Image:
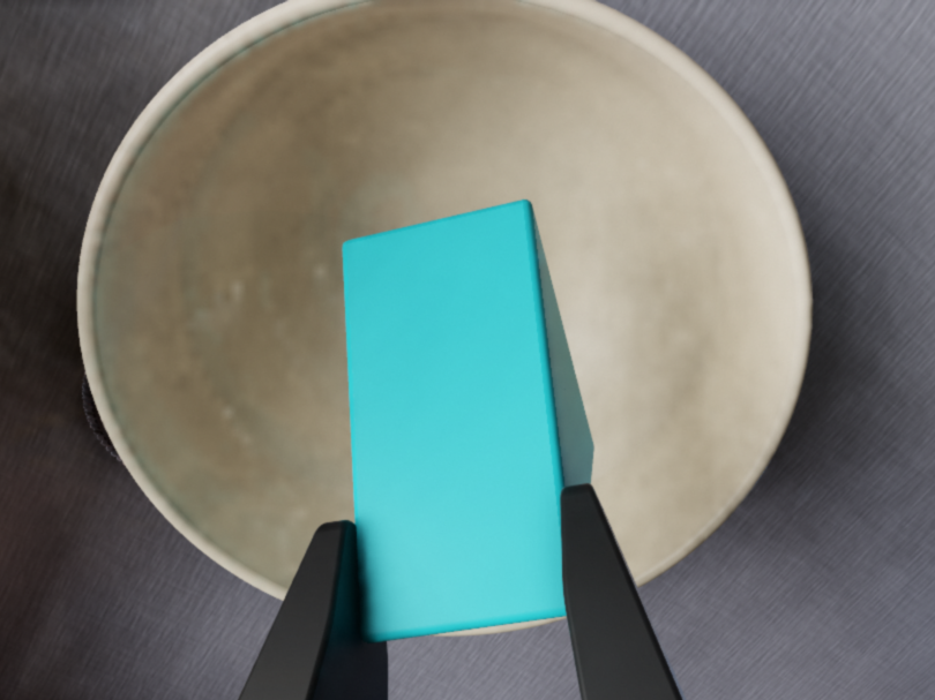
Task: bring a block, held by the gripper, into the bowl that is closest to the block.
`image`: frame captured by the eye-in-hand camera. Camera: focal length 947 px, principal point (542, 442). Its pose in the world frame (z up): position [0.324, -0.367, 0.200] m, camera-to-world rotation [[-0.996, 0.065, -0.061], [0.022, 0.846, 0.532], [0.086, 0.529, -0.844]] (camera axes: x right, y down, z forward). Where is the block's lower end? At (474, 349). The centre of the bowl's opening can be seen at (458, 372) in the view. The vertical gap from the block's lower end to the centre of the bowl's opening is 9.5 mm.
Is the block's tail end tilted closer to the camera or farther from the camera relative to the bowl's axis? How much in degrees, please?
closer, 4°
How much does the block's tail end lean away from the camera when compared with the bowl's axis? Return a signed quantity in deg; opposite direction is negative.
-4
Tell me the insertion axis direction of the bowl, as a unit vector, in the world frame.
[0.00, 0.00, -1.00]
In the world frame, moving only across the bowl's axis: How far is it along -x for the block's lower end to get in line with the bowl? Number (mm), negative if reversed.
-3
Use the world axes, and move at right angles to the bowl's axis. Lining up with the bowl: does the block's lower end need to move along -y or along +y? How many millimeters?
+y, 9 mm
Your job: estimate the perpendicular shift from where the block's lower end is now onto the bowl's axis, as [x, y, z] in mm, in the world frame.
[2.9, 8.8, 0.0]
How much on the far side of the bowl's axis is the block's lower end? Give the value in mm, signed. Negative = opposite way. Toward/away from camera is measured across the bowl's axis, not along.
-9
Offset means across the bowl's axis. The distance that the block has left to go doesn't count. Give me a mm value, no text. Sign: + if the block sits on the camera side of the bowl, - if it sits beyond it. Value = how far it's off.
9
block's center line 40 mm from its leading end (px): (417, 483)
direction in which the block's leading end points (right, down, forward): [0.10, -0.47, 0.88]
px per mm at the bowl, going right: 6.1
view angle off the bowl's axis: 28°
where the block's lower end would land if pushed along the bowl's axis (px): (473, 322)
